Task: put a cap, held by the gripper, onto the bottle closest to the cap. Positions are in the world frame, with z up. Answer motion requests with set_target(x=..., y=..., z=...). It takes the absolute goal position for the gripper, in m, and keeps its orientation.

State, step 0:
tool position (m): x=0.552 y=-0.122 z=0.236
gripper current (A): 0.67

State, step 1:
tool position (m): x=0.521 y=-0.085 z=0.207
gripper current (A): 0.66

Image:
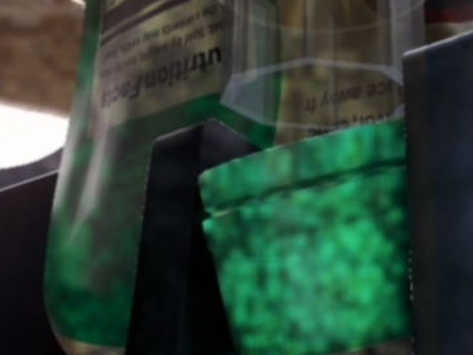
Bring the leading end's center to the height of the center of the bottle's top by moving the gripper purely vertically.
set_target(x=0.521, y=-0.085, z=0.202)
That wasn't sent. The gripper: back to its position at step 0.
set_target(x=0.552, y=-0.122, z=0.236)
